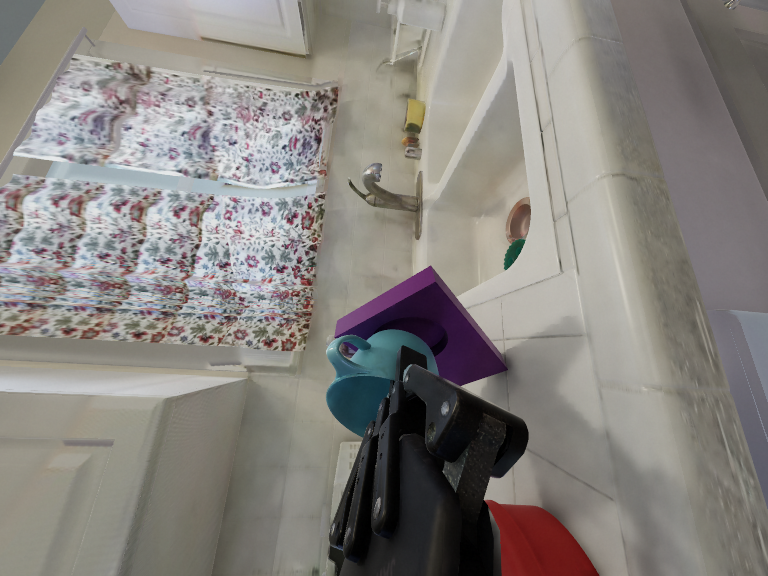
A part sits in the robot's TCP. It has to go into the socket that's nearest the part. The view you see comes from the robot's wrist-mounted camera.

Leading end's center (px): (399, 352)
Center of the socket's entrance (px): (409, 342)
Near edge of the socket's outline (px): (407, 317)
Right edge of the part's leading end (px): (432, 356)
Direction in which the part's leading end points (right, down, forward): [0.24, -0.54, 0.81]
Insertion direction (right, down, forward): [-0.02, -0.66, 0.76]
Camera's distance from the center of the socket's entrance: 25.2 cm
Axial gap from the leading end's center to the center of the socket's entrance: 11.5 mm
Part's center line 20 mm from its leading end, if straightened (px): (401, 371)
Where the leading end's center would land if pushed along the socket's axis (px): (398, 343)

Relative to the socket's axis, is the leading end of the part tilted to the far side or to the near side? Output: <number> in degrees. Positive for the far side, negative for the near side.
+9.0

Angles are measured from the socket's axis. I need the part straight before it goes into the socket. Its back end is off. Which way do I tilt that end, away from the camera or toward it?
Away from the camera.

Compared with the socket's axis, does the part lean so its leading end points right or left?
Right

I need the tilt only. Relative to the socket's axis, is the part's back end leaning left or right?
Left
